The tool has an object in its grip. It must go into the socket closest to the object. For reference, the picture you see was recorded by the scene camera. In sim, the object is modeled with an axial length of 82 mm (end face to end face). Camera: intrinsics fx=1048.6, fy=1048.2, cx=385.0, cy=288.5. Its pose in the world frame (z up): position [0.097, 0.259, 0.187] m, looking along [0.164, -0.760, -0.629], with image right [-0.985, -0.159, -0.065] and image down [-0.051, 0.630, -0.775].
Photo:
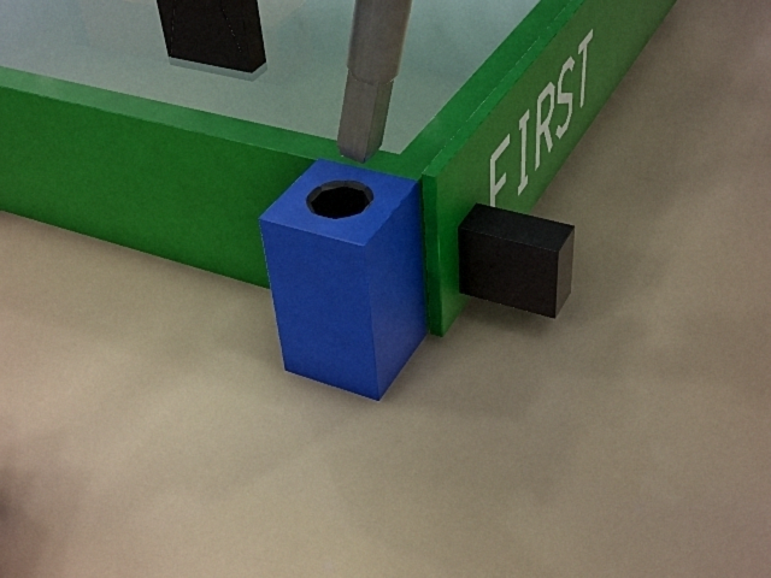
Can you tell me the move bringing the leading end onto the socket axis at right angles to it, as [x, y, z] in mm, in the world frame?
[4.2, 4.3, 0.0]
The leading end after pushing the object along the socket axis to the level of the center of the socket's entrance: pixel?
(360, 189)
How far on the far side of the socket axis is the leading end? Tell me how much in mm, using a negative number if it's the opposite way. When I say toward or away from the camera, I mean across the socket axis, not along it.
+3.1
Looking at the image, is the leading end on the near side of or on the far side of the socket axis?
far side
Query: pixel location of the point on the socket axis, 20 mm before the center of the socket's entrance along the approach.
(331, 124)
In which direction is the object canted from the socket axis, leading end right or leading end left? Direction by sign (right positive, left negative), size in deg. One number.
-13
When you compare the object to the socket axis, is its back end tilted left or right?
right
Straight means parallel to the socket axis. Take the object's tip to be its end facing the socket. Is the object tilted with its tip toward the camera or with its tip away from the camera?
It's tilted 2° with its tip toward the camera.
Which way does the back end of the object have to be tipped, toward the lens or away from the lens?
Toward the lens
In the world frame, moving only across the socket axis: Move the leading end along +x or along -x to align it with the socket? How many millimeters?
+x, 4.2 mm
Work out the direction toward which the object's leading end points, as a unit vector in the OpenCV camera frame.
[-0.16, 0.80, 0.58]
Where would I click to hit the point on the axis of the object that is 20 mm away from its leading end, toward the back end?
(370, 76)
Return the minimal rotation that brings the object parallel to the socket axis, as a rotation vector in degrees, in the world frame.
[-5, 13, 0]
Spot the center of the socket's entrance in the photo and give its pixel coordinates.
(339, 198)
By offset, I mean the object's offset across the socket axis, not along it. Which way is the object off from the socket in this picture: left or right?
right
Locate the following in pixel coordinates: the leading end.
(357, 155)
